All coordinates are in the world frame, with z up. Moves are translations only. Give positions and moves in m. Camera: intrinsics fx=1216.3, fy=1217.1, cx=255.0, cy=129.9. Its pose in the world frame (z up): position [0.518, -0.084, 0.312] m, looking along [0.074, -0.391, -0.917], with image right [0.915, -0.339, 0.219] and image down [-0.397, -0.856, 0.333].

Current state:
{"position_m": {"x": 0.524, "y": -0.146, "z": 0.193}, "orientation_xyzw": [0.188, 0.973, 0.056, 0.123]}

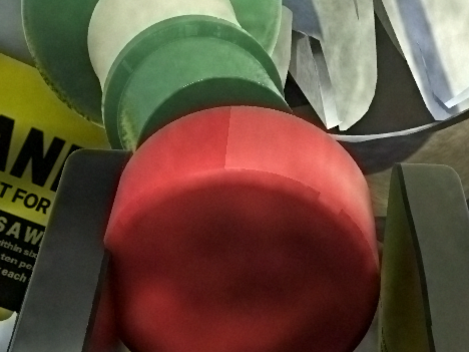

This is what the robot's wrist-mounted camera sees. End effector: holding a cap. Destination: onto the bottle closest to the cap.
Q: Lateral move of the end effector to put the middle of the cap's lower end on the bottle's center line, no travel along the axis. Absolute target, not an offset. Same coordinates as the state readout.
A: {"x": 0.525, "y": -0.150, "z": 0.193}
